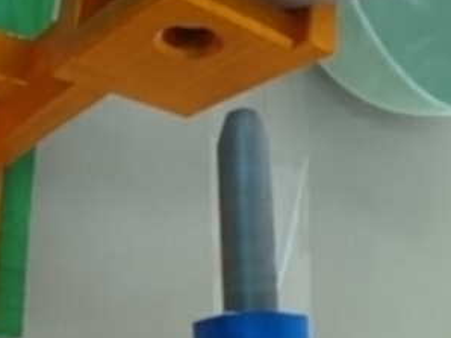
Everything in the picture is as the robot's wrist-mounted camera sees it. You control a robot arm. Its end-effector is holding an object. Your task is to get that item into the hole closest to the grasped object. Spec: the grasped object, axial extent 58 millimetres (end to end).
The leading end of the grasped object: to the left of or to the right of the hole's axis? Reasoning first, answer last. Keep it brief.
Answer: Leading end at (242, 113), hole at (188, 41)
Gap along the axis ≈ 10.1 mm
Pushed straight in, it lands at (247, 38)
Its miss has a component of 58.0 px right
Scale that way ≈ 8.68 px/mm
Offset = 58.0 / 8.68 = 6.7 mm
Answer: Right

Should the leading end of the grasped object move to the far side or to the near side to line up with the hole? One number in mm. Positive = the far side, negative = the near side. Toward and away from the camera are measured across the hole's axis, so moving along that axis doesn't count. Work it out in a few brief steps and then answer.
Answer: Leading end at (242, 113), hole at (188, 41)
Gap along the axis ≈ 10.1 mm
Pushed straight in, it lands at (247, 38)
Its miss has a component of 5.9 px to the near side
Scale that way ≈ 4.04 px/mm
Offset = 5.9 / 4.04 = 1.5 mm
Answer: 1.5

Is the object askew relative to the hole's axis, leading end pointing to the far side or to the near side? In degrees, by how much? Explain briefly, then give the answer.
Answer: If it were straight, the object would be seen about 65° from end-on
It's seen about 65° from end-on
Its tail end leans 65 - 65 = 0°
Answer: 0 degrees

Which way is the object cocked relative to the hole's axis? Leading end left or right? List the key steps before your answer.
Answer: Leading end at (242, 113)
20 mm back along its center line: (249, 281)
If it were straight, that would be at (233, 281)
The difference has a component of 15.9 px right
At about 9.36 px/mm, that's 15.9 / 9.36 = 1.7 mm
Its tail end leans asin(1.7 / 20) = 5° that way, so its leading end points left
Answer: Left

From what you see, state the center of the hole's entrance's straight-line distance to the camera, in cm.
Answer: 9.4 cm

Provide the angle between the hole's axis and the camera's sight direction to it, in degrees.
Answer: 60
